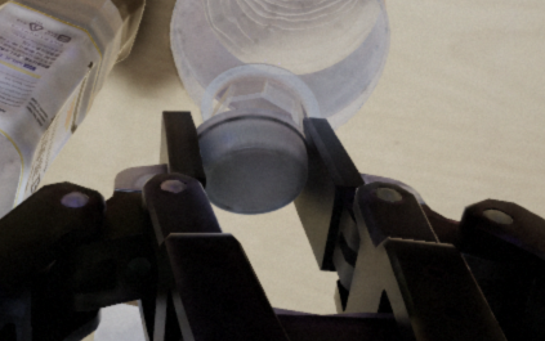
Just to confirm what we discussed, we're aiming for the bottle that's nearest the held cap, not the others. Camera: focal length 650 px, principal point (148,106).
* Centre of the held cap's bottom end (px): (245,149)
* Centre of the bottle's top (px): (256,133)
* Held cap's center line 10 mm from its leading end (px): (250,178)
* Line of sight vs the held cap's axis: 43°
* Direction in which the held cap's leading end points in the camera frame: [0.01, -0.63, 0.78]
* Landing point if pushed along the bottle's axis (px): (248,140)
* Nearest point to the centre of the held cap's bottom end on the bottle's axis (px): (253,141)

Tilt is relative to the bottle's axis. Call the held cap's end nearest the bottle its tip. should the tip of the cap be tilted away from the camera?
yes

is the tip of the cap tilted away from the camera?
no

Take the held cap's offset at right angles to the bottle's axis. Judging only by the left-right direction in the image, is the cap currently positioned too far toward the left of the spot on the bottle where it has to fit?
Yes

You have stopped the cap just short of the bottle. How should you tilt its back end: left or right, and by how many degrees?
Left, 15°

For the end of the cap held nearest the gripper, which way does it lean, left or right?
right

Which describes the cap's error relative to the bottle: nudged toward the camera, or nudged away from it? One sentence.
It's nudged away from the camera.
